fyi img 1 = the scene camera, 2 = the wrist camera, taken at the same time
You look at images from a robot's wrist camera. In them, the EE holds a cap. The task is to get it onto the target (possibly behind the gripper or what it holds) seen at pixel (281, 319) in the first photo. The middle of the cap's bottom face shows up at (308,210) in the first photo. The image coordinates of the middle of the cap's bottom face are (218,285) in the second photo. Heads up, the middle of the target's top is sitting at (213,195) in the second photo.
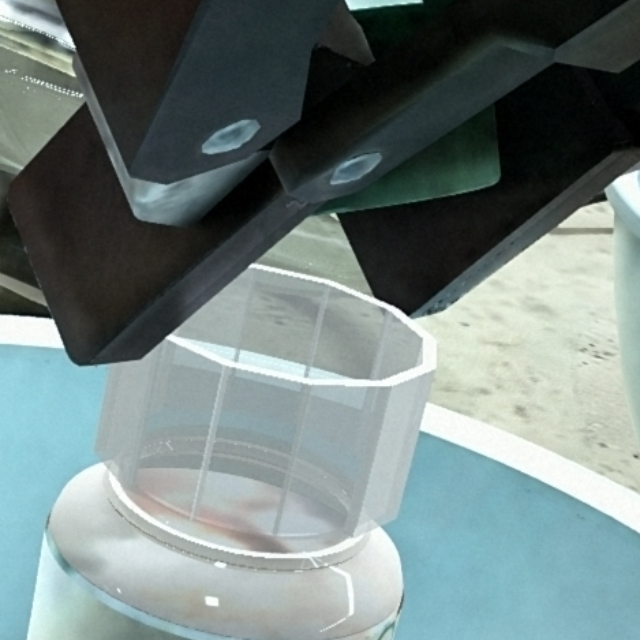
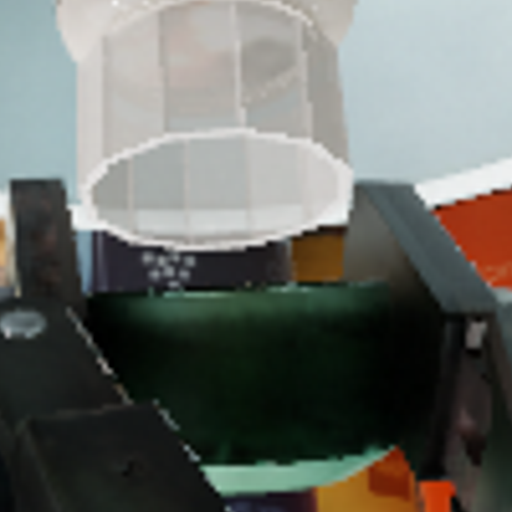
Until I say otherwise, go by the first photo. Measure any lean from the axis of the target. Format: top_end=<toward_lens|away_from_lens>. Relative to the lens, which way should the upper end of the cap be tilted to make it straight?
top_end=toward_lens

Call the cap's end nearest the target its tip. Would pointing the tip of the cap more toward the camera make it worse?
Yes

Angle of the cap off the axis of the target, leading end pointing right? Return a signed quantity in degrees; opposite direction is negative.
+19
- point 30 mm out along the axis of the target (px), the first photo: (342,45)
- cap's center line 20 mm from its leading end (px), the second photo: (230,449)
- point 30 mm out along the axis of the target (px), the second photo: (228,424)
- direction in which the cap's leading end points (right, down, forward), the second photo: [-0.06, -1.00, 0.07]
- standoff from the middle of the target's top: 12 mm
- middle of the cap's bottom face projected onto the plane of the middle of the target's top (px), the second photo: (212,194)
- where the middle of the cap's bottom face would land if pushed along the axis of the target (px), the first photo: (283,320)
